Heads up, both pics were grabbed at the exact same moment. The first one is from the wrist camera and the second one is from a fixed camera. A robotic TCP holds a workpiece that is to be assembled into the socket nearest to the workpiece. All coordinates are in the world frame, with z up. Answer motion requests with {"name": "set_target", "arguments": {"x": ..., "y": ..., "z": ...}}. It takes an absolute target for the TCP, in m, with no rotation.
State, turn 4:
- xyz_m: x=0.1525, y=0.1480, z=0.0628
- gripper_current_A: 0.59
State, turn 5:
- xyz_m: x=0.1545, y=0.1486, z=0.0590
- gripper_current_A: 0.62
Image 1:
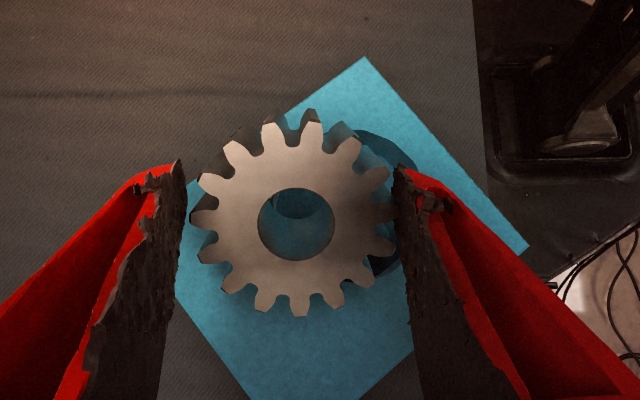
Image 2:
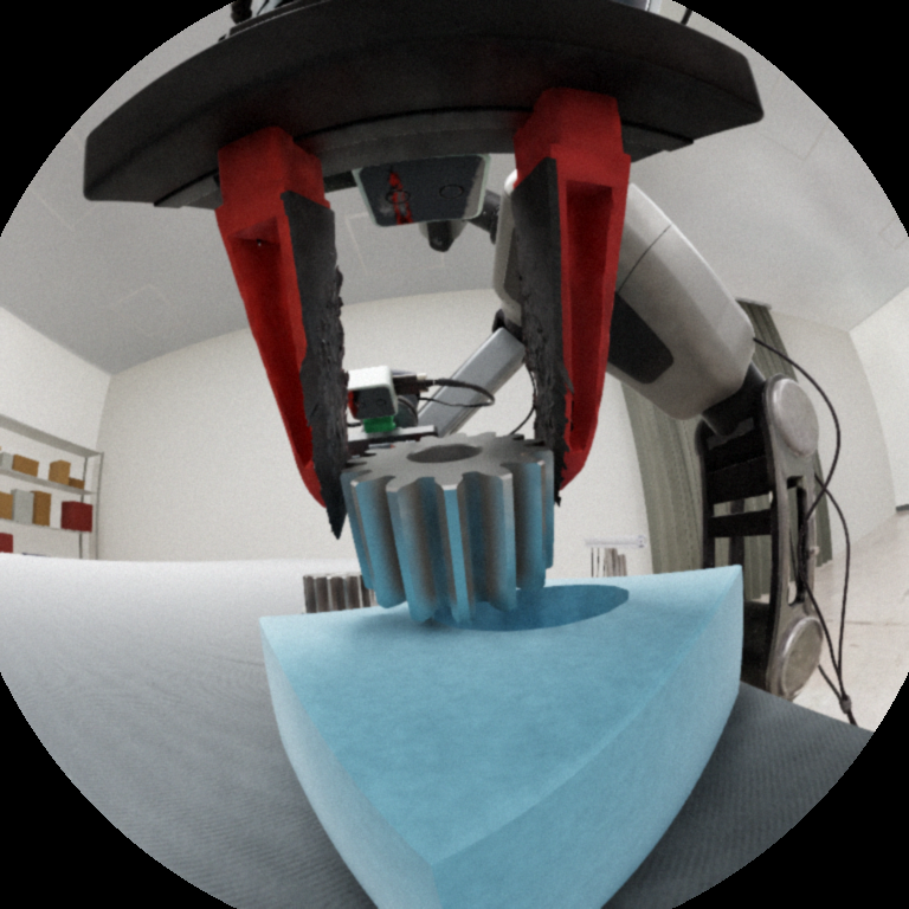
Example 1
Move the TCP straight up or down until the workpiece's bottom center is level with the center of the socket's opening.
{"name": "set_target", "arguments": {"x": 0.1545, "y": 0.1486, "z": 0.0480}}
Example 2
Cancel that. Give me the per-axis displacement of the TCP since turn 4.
x=0.0020, y=0.0006, z=-0.0038
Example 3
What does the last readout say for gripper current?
0.62 A
